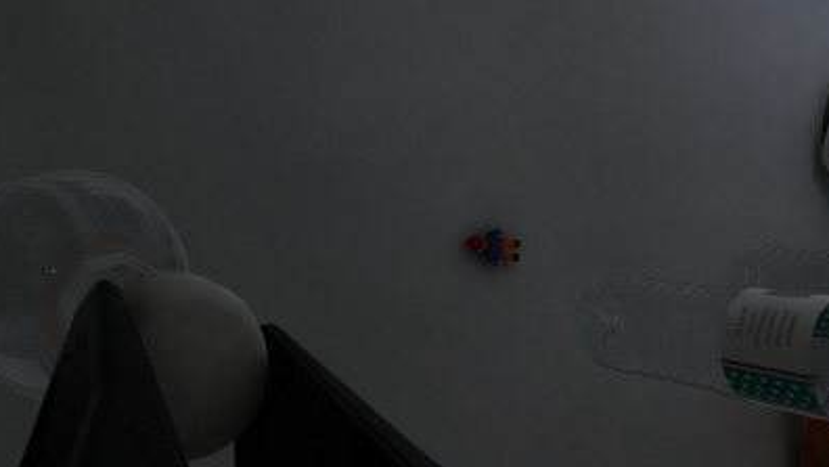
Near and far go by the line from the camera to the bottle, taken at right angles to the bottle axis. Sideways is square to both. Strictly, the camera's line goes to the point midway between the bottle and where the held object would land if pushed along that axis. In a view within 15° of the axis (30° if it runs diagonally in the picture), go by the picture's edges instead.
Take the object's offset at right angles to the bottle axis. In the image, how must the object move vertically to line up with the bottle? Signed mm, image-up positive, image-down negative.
+3 mm
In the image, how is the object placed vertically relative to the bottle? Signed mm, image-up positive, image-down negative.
-3 mm
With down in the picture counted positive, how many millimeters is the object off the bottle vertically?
3 mm
